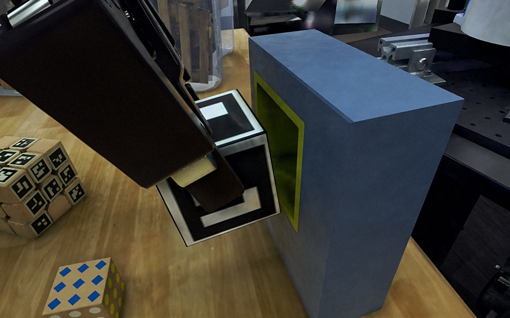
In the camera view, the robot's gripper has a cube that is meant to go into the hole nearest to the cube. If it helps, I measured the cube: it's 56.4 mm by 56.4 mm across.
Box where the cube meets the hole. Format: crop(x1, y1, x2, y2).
crop(80, 50, 320, 290)
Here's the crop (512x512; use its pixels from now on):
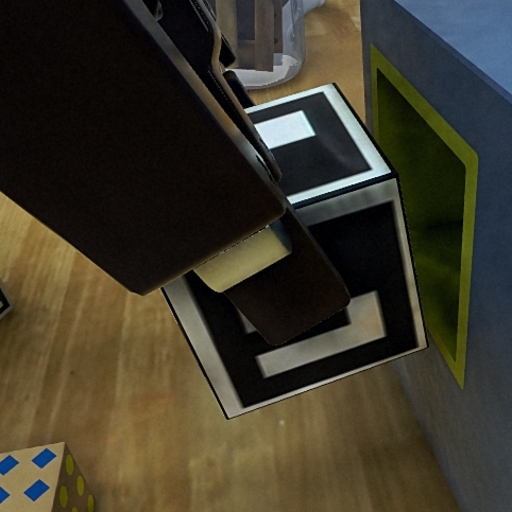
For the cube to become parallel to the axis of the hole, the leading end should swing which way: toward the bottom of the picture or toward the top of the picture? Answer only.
Down
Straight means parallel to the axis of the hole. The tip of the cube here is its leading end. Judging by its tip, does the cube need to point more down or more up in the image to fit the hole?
down
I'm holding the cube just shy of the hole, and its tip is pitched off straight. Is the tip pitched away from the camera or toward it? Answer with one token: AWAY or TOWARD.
TOWARD
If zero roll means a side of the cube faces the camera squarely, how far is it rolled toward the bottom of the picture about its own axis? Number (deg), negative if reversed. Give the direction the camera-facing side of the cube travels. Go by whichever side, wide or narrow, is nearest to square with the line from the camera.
35.4
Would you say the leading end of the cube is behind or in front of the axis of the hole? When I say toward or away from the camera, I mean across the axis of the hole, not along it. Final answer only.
Behind
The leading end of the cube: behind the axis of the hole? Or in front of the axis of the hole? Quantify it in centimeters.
Behind, 0.79 cm
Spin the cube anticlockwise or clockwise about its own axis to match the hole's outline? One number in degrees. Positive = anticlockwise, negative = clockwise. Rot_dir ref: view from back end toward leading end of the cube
-1.1
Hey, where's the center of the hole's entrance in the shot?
(414, 210)
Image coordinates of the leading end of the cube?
(381, 210)
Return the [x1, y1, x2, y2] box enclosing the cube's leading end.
[335, 80, 430, 348]
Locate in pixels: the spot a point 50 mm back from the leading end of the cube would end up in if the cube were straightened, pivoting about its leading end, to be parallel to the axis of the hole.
(198, 249)
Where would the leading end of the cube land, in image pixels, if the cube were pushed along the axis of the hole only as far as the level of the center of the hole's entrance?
(405, 205)
